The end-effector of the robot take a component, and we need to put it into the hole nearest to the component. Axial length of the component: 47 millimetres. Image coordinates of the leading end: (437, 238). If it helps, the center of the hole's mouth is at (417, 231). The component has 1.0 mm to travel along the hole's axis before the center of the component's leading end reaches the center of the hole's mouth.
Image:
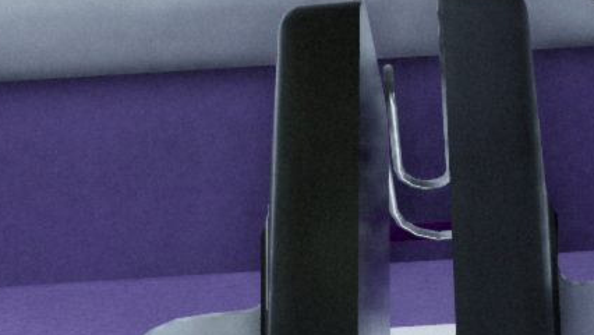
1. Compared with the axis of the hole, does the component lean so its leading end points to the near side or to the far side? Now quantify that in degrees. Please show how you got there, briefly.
Leading end at (437, 238)
30 mm back along its center line: (417, 50)
If it were straight, that would be at (420, 103)
The difference has a component of 55.4 px to the far side
At about 9.34 px/mm, that's 55.4 / 9.34 = 5.9 mm
Its tail end leans asin(5.9 / 30) = 11° that way, so its leading end points to the near side
=> near side, 11 degrees
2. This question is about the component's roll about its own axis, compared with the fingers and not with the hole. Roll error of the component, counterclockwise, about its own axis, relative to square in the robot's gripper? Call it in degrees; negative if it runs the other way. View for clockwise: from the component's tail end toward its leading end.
-7
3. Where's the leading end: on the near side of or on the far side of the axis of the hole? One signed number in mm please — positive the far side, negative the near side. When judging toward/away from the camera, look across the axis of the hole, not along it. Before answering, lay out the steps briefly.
Leading end at (437, 238), hole at (417, 231)
Gap along the axis ≈ 1.0 mm
Pushed straight in, it lands at (438, 242)
Its miss has a component of 13.5 px to the near side
Scale that way ≈ 8.35 px/mm
Offset = 13.5 / 8.35 = 1.6 mm
=> -1.6
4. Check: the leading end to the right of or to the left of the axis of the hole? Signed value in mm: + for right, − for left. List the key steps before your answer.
Leading end at (437, 238), hole at (417, 231)
Gap along the axis ≈ 1.0 mm
Pushed straight in, it lands at (438, 242)
Its miss has a component of 18.9 px right
Scale that way ≈ 8.94 px/mm
Offset = 18.9 / 8.94 = 2.1 mm
=> 2.1
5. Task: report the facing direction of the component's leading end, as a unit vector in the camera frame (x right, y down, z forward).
[0.04, 0.73, 0.68]
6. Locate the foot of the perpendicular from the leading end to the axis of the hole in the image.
(417, 228)
